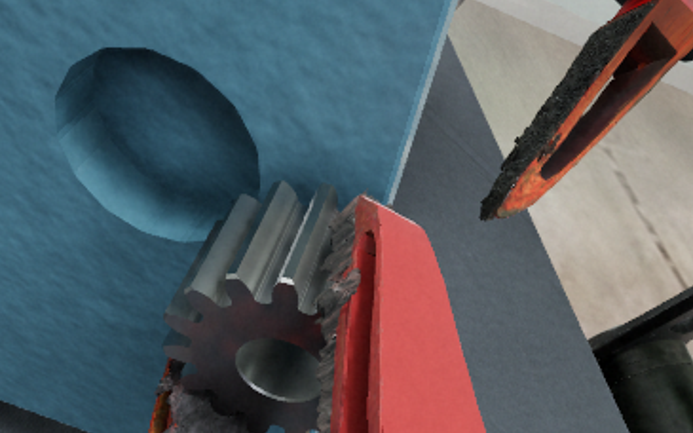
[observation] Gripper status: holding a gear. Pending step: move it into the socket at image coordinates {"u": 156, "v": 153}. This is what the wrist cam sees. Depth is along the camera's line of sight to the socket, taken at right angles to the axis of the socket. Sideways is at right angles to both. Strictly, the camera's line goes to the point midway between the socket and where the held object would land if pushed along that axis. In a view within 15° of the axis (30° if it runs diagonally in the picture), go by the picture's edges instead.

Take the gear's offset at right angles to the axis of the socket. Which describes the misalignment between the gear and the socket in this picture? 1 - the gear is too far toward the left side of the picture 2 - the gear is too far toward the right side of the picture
2

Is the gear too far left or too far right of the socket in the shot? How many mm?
Right, 38.0 mm

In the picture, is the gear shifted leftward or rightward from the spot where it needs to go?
It's shifted rightward.

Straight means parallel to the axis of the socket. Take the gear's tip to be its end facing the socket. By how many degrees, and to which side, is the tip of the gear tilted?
3° to the left

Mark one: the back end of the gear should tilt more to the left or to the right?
left

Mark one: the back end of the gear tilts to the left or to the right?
right
